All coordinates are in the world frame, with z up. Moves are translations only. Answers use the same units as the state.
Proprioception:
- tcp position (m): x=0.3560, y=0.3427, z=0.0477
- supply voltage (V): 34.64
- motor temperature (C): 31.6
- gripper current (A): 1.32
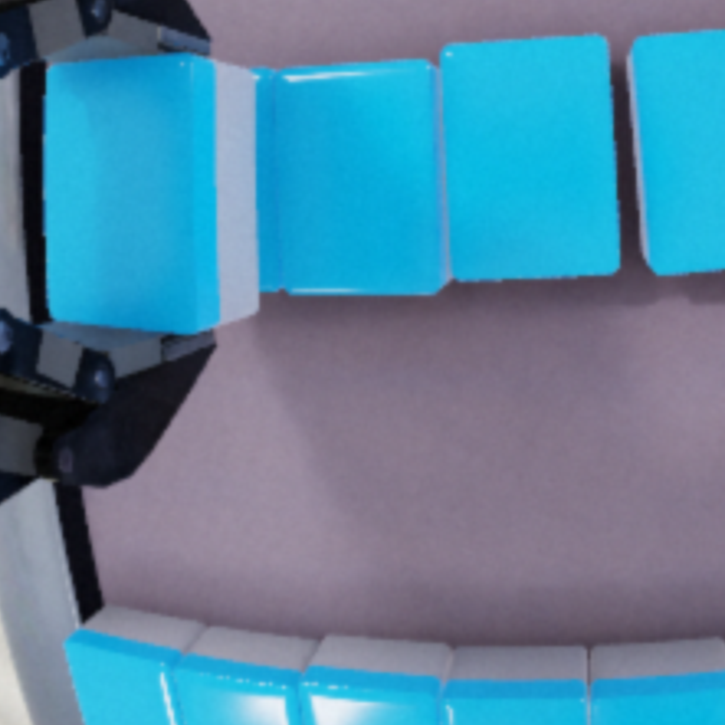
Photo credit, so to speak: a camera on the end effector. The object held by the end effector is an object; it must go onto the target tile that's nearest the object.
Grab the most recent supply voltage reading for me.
34.64 V
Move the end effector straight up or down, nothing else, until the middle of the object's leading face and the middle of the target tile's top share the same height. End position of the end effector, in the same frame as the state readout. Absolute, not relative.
x=0.3560, y=0.3427, z=0.0350
